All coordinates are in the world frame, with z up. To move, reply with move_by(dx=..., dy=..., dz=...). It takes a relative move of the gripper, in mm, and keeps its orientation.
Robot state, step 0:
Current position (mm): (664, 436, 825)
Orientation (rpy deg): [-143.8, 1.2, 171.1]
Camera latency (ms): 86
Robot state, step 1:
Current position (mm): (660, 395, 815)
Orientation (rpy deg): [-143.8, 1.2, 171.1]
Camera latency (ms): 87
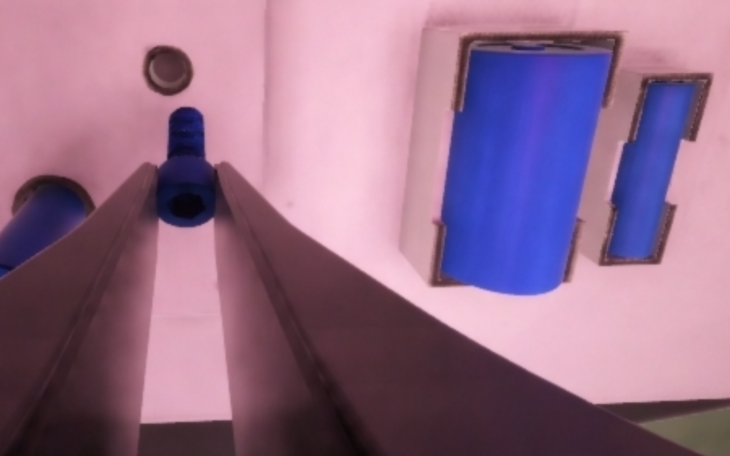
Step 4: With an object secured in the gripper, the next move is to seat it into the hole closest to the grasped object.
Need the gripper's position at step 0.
(664, 436, 825)
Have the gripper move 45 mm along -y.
move_by(dx=0, dy=-45, dz=0)
